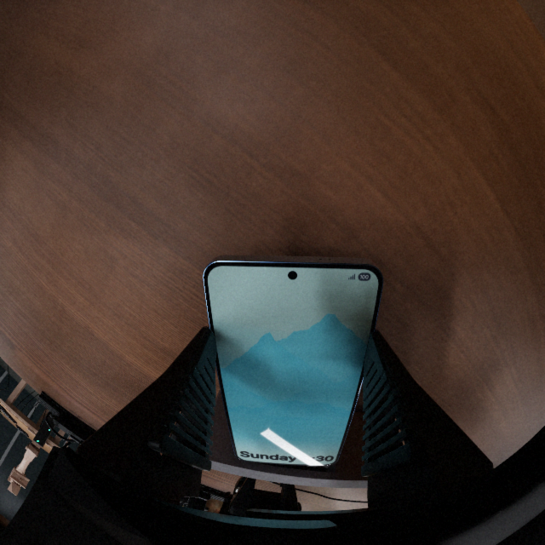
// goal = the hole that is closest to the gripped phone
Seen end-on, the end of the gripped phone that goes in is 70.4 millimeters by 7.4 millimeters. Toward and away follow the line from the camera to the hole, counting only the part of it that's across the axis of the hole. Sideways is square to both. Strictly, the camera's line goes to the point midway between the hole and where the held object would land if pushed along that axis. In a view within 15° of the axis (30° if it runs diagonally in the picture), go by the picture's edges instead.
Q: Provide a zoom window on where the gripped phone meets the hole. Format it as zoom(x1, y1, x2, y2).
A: zoom(140, 200, 470, 530)
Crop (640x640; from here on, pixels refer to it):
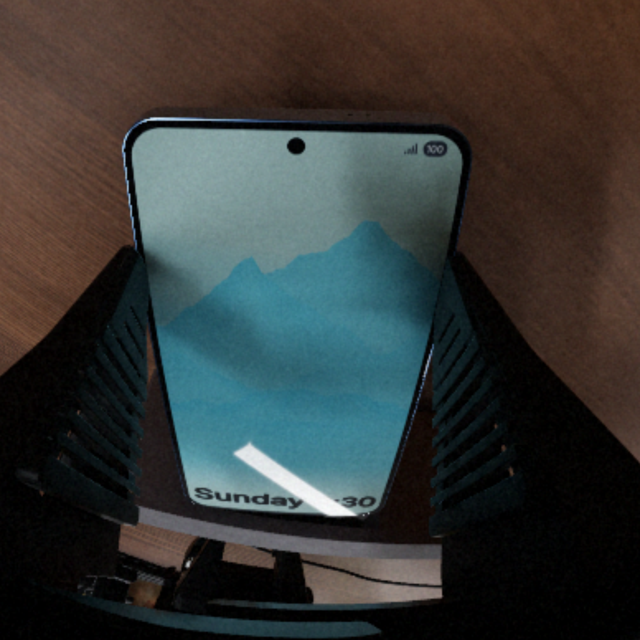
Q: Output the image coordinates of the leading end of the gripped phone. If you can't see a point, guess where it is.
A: (283, 506)
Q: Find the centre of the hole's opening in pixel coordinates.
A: (285, 507)
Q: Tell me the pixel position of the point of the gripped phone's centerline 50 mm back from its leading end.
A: (287, 430)
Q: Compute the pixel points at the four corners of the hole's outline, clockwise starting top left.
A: (192, 479), (379, 505), (378, 529), (187, 502)
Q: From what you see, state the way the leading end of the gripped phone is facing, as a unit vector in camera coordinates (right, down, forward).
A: [0.01, 0.93, 0.37]
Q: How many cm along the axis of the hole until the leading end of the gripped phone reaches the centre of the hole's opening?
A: 0.8 cm
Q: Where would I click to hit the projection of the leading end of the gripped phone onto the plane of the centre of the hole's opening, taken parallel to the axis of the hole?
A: (279, 512)
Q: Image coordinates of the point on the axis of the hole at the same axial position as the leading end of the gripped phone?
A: (289, 501)
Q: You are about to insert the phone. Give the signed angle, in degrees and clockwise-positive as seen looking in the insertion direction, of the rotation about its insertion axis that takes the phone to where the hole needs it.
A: +1.9°
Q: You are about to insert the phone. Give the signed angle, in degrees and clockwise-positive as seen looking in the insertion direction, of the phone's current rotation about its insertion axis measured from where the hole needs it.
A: -1.9°
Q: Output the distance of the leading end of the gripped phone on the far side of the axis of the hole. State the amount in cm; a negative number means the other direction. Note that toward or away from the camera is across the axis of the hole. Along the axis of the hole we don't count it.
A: -0.3
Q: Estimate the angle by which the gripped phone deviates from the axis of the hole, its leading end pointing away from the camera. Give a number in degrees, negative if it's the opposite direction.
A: -5.3
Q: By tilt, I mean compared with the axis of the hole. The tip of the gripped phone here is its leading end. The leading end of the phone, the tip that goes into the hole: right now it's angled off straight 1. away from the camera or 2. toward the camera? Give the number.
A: 2
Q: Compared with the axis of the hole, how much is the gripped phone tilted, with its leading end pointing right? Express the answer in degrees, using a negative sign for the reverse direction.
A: 11.8
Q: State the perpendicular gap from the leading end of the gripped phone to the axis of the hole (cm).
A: 0.3 cm
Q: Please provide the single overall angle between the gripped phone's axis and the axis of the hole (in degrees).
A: 13.0°
